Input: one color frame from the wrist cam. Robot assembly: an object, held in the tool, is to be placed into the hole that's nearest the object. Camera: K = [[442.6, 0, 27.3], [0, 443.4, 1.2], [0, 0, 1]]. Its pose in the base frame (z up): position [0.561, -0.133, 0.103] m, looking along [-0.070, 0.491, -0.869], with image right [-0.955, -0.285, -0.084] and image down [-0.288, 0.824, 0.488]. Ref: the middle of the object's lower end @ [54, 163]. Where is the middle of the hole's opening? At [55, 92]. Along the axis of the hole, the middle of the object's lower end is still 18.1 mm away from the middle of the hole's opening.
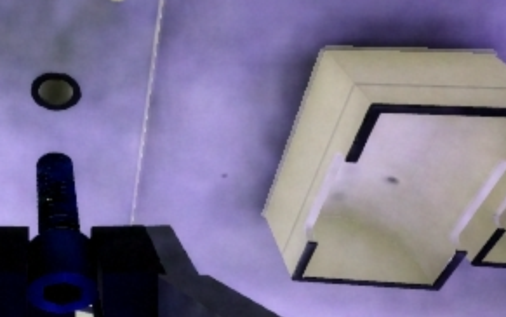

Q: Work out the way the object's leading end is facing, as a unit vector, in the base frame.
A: [0.07, 0.03, -1.00]
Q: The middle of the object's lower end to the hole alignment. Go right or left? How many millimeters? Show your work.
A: Leading end at [54, 163], hole at [55, 92]
Gap along the axis ≈ 18.1 mm
Pushed straight in, it lands at [56, 107]
Its miss has a component of 1.5 px right
Scale that way ≈ 3.85 px/mm
Offset = 1.5 / 3.85 = 0.4 mm
=> Left, 0.4 mm
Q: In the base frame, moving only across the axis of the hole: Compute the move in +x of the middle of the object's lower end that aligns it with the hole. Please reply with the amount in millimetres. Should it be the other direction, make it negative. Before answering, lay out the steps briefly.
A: Move right ≈ -0.4 mm, along [-0.96, -0.29, 0.00]
Move away from the camera ≈ -5.3 mm, along [-0.29, 0.96, 0.00]
x: -0.4 × -0.96 + -5.3 × -0.29 = 1.9 mm
=> 1.9
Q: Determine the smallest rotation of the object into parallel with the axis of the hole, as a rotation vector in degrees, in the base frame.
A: [-1, 4, 0]
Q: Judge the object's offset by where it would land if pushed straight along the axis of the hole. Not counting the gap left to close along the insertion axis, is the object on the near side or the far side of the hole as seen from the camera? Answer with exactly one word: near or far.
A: far
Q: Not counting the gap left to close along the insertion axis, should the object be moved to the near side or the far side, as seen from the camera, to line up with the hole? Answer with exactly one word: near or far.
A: near
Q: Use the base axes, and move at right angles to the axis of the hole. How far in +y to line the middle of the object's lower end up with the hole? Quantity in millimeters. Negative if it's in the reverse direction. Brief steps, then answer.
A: Move right ≈ -0.4 mm, along [-0.96, -0.29, 0.00]
Move away from the camera ≈ -5.3 mm, along [-0.29, 0.96, 0.00]
y: -0.4 × -0.29 + -5.3 × 0.96 = -5.0 mm
=> -5.0
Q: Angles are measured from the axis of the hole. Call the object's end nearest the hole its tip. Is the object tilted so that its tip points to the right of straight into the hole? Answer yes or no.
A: no
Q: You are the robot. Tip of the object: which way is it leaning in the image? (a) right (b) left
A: b
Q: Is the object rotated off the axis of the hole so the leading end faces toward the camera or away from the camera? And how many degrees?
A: 0°
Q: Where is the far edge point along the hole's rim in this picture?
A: [55, 105]
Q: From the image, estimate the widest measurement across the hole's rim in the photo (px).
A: 34 px
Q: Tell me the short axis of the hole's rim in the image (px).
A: 26 px
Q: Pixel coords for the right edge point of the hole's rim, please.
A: [72, 93]
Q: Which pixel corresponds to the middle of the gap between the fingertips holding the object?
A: [60, 258]
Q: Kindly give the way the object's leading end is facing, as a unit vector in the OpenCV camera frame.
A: [0.00, -0.49, 0.87]
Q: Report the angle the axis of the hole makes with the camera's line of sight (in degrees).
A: 41°
